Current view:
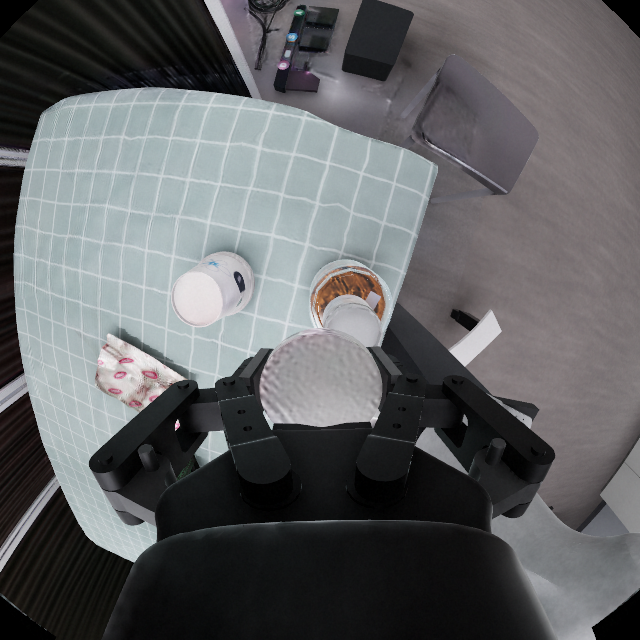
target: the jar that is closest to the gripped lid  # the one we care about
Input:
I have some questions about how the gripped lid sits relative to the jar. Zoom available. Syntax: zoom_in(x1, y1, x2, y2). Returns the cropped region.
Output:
zoom_in(160, 230, 410, 480)
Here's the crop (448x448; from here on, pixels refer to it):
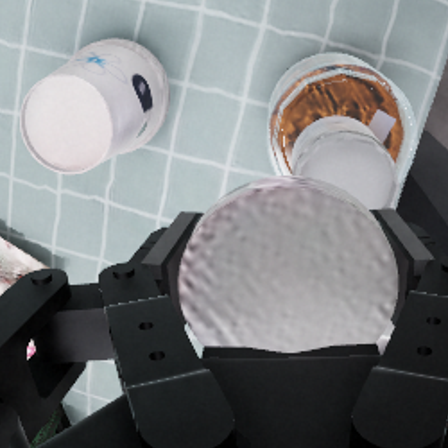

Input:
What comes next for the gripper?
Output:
Tilt the gripped lid's tail end 5° away from the camera, pivoting on its leading end. Shift the gripped lid 25.2 mm right and 20.1 mm away from the camera. Then guide it straight on.
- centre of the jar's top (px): x=346, y=188
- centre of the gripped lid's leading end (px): x=288, y=275
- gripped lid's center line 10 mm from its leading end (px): x=288, y=293
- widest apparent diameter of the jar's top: 107 px
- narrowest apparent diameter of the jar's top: 97 px
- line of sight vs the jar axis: 22°
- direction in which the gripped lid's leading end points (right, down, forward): [-0.01, -0.22, 0.97]
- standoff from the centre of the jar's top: 101.1 mm
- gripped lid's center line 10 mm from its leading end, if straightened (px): x=288, y=295
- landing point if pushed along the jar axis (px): x=282, y=159
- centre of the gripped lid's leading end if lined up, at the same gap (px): x=392, y=315
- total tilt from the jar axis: 5°
